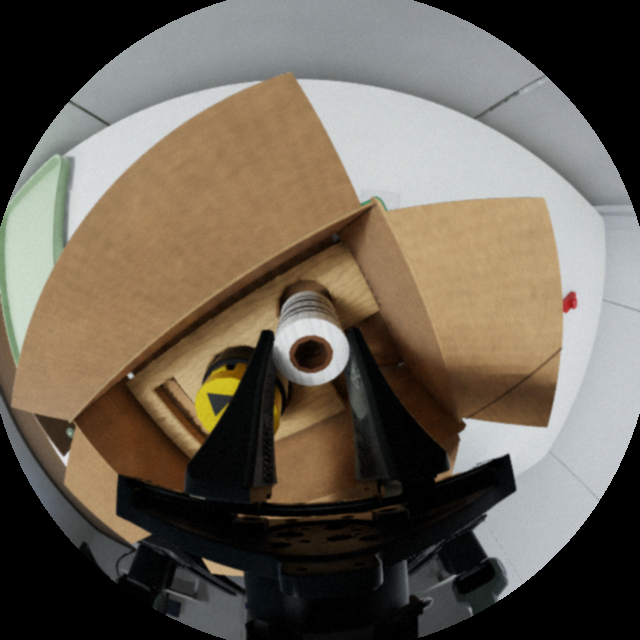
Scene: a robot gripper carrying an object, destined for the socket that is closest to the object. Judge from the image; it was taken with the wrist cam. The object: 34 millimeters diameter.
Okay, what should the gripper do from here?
Swing the object's tail end 7 degrees up in the image, pivoting on its leading end. Move the object 4 mm up in the image. Then push it straight in.
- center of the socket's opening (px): (306, 308)
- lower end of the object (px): (307, 317)
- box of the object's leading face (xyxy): [280, 291, 335, 342]
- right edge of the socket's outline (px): (336, 307)
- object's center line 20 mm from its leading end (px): (309, 330)
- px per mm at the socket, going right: 1.5
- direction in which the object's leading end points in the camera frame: [-0.08, -0.36, 0.93]
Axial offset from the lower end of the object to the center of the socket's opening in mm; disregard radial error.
Hard to tell from nearly end-on: probably 3 to 19 mm. A look from the side would settle it.
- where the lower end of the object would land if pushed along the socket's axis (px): (307, 314)
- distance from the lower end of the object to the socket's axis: 4 mm
